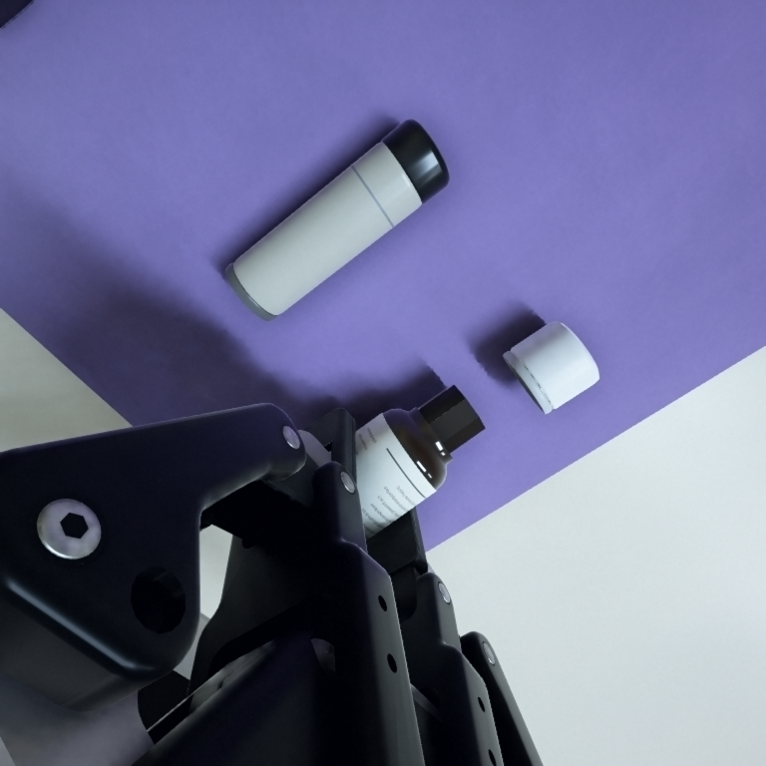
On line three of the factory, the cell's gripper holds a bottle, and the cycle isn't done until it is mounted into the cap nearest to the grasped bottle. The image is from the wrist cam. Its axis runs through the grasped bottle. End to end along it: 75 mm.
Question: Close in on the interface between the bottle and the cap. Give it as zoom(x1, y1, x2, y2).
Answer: zoom(340, 250, 600, 510)
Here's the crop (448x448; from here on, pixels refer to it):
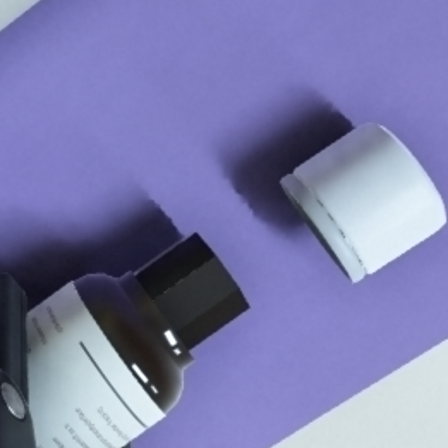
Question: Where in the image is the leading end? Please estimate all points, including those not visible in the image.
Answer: (220, 268)
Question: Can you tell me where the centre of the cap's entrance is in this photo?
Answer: (315, 231)
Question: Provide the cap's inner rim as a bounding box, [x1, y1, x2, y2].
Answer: [283, 185, 349, 278]
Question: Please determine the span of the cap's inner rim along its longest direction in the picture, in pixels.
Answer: 114 px
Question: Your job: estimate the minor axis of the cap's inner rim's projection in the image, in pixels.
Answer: 6 px
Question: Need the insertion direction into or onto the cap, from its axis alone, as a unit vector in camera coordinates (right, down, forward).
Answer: [0.80, -0.57, -0.19]
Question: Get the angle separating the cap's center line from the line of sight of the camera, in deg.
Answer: 87°
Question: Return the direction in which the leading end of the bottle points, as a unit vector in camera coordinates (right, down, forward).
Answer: [0.81, -0.58, -0.03]
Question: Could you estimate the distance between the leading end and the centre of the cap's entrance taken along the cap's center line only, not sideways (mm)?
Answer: 16.7 mm
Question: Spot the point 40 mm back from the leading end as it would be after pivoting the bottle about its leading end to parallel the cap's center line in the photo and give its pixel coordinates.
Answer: (37, 390)
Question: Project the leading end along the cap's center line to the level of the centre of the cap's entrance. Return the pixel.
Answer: (303, 213)
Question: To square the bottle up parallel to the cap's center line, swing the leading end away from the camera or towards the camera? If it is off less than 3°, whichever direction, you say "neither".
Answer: towards
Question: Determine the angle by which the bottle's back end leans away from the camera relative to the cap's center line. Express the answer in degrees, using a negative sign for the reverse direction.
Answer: -9
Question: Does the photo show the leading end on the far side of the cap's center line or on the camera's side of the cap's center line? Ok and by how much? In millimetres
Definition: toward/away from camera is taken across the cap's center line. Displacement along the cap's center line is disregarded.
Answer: Unclear from this view: probably between 10.0 mm to the camera's side and 12.0 mm to the far side. A closer look or another angle would help.
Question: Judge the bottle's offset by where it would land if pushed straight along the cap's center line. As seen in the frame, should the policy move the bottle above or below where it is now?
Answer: Below
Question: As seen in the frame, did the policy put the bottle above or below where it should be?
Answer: Above
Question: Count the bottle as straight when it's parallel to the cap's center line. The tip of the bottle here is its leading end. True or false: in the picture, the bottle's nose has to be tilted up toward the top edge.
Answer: False
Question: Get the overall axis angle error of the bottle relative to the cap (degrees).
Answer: 10°
